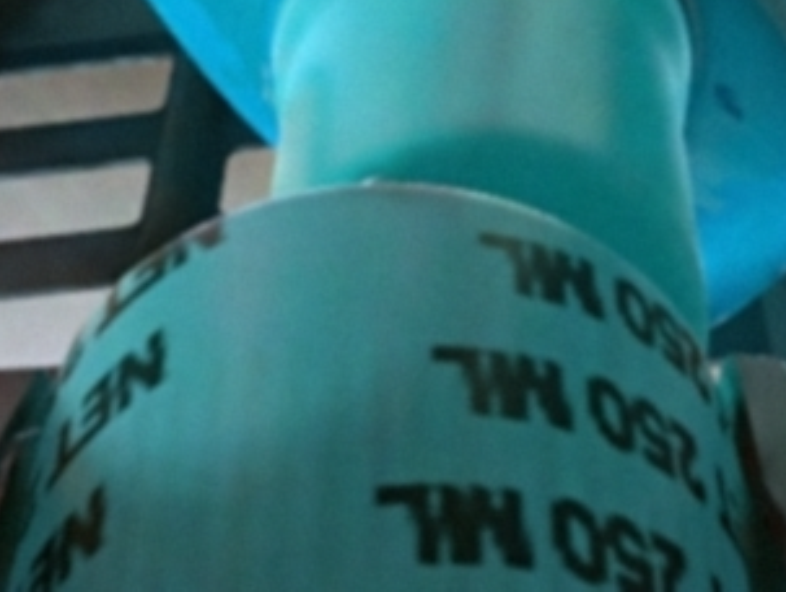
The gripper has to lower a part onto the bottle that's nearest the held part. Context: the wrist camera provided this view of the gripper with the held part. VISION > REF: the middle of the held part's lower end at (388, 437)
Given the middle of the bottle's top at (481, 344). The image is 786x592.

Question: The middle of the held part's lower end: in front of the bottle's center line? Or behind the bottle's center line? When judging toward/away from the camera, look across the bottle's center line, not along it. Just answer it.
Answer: Behind

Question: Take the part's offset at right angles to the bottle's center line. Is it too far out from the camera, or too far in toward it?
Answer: Too far out from the camera, 1.5 mm.

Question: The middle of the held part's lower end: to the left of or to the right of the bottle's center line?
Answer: Left

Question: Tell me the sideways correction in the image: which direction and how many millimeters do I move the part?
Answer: Right, 4.6 mm

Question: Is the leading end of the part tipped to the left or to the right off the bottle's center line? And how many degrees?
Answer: 1 degree left

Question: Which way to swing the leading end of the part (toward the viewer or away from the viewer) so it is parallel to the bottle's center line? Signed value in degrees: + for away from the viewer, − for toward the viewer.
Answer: 4
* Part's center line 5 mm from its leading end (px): (385, 514)
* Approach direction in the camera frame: [0.00, -0.39, 0.92]
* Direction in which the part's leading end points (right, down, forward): [-0.02, -0.45, 0.89]
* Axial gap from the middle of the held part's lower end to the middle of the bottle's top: 5.6 mm
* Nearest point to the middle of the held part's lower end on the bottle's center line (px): (481, 416)
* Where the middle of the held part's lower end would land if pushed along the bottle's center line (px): (393, 364)
